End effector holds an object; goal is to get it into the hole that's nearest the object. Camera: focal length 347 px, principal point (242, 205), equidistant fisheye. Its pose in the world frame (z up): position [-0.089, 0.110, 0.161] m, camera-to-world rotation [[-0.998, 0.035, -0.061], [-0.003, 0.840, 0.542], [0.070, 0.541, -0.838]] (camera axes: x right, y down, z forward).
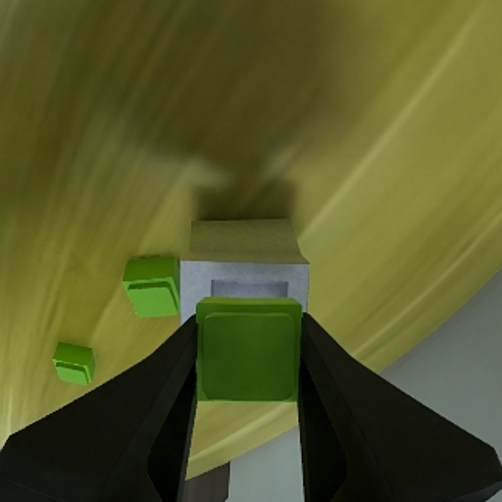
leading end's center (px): (248, 341)
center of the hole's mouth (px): (248, 317)
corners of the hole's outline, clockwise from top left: (210, 279), (288, 281), (284, 352), (210, 350)
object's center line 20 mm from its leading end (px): (248, 356)
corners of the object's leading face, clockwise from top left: (203, 296), (294, 297), (292, 382), (203, 381)
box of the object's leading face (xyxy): [203, 296, 294, 382]
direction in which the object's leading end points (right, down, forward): [0.02, 0.16, 0.99]
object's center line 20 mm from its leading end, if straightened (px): (248, 367)
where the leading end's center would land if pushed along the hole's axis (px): (248, 313)

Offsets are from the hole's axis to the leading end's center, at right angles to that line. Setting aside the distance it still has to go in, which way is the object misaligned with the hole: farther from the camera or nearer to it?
Nearer

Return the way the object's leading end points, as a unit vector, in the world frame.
[-0.07, 0.67, -0.74]

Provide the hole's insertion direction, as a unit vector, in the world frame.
[-0.08, 0.54, -0.84]

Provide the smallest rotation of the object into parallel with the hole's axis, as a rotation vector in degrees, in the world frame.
[-10, 0, 1]

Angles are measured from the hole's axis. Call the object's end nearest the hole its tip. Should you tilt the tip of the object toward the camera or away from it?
toward

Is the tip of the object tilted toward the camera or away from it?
away
